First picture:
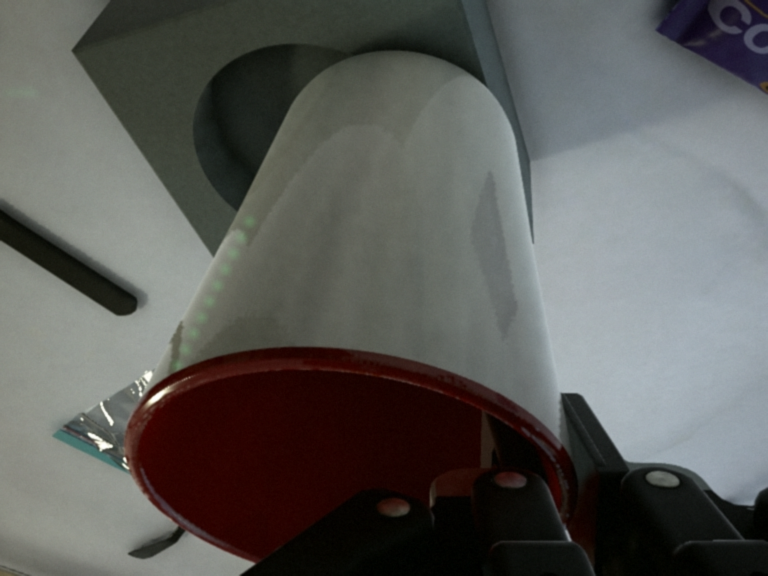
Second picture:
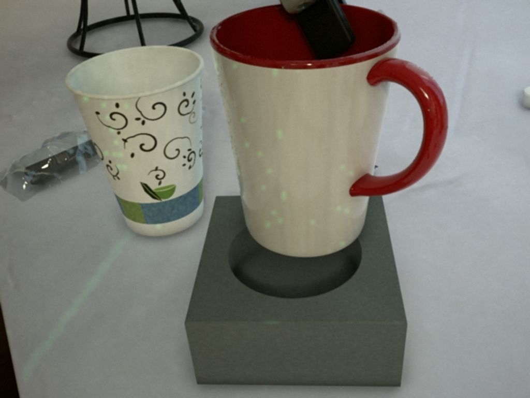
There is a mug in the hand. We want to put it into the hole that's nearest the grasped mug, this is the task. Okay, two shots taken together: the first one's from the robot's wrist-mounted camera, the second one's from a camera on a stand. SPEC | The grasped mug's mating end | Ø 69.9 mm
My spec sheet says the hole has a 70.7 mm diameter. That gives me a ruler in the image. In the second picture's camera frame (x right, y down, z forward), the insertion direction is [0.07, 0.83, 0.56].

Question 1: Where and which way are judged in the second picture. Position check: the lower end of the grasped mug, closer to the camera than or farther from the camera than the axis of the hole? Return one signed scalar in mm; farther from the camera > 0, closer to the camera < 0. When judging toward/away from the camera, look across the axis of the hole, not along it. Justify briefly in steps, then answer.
The second picture: leading end at [304, 220], hole at [294, 251]
The first picture: leading end at [398, 152], hole at [311, 154]
Let g be the gap along the axis, d the offset away from the second picture's camera, and s the offset to the right in the second picture
s ≈ 6.3 mm
In the second picture it looks 17.2 mm out along the axis: 0.77 g + 0.64 d - 0.01 s = 17.2
In the first picture it looks -8.0 mm out along the axis: 0.61 g - 0.5 d + 0.62 s = -8.0
Solving: g = 1.3 mm, d = 25.4 mm
Final answer: 25.4

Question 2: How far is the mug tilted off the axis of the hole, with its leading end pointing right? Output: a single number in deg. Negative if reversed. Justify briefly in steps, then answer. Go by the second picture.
Leading end at [304, 220]
50 mm back along its center line: [304, 142]
If it were straight, that would be at [302, 141]
The difference has a component of 2.3 px right
At about 1.95 px/mm, that's 2.3 / 1.95 = 1.2 mm
Its tail end leans asin(1.2 / 50) = 1° that way, so its leading end points left
Final answer: -1

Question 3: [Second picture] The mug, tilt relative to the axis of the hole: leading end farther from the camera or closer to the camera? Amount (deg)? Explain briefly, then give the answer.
If it were straight, the mug would be seen about 54° from end-on
It's seen about 53° from end-on
Its tail end leans 54 - 53 = 1° closer to the camera, so its leading end points farther from the camera
Final answer: 1° farther
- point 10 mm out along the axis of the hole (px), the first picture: [305, 175]
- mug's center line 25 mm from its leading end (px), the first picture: [390, 209]
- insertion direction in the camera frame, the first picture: [0.10, -0.71, 0.69]
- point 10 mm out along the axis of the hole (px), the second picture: [293, 236]
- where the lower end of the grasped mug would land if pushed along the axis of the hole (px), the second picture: [304, 221]
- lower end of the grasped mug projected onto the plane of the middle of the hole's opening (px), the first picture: [399, 149]

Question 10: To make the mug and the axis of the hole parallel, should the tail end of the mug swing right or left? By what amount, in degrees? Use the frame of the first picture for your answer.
0°
